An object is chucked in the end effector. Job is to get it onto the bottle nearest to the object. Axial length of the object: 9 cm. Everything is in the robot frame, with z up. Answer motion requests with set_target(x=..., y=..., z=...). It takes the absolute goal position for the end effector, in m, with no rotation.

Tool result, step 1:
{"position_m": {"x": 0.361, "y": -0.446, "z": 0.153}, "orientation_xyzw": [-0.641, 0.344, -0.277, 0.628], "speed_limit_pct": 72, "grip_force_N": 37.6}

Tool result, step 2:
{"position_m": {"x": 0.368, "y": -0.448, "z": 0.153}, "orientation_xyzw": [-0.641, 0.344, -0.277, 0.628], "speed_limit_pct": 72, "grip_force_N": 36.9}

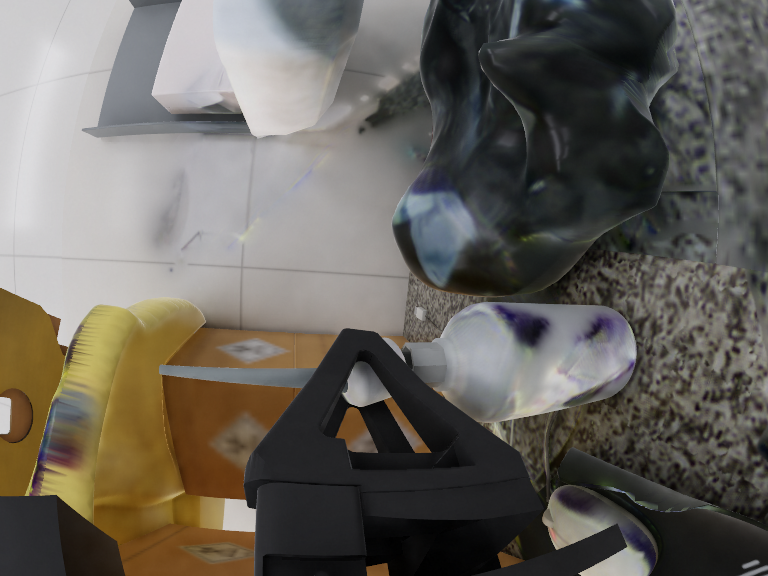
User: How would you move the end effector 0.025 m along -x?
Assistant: set_target(x=0.343, y=-0.448, z=0.153)
